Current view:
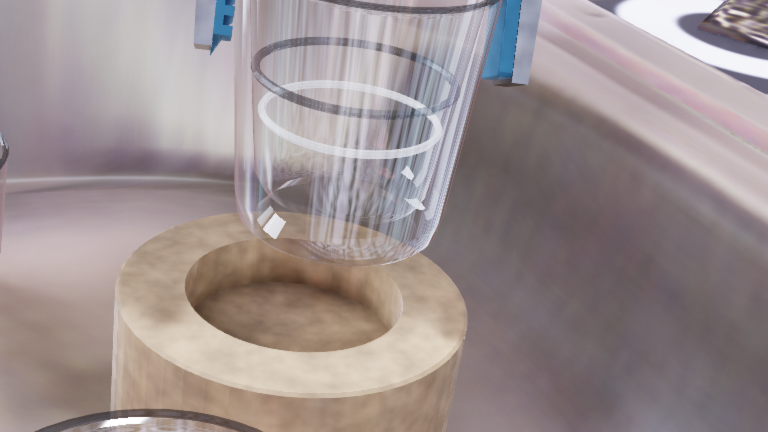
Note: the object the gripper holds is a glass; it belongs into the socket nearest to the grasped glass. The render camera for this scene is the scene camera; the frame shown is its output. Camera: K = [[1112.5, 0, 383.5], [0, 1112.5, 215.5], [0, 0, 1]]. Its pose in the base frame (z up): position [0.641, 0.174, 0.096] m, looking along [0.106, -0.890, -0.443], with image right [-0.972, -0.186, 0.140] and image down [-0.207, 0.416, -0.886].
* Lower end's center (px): (336, 219)
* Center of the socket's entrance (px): (295, 290)
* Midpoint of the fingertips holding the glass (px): (359, 61)
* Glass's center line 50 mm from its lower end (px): (364, 14)
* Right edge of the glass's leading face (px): (435, 231)
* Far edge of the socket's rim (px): (303, 239)
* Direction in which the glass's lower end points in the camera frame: [-0.14, 0.88, 0.45]
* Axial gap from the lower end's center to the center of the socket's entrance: 16.3 mm
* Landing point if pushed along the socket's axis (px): (328, 278)
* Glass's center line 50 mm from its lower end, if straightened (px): (365, 13)
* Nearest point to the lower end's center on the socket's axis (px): (302, 229)
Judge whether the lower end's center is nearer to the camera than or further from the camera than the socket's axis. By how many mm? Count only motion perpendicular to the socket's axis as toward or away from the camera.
Further, 7.3 mm
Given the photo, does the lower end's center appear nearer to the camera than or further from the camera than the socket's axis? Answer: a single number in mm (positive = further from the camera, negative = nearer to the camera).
7.3
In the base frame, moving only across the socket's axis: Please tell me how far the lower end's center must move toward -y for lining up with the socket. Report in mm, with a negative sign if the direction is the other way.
-8.6
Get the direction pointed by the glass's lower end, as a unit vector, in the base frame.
[0.00, -0.01, -1.00]
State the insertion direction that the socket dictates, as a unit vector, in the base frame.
[0.00, 0.00, -1.00]
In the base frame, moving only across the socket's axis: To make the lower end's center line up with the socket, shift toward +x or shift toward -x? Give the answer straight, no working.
+x
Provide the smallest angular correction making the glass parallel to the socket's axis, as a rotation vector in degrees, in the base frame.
[0, 0, 0]
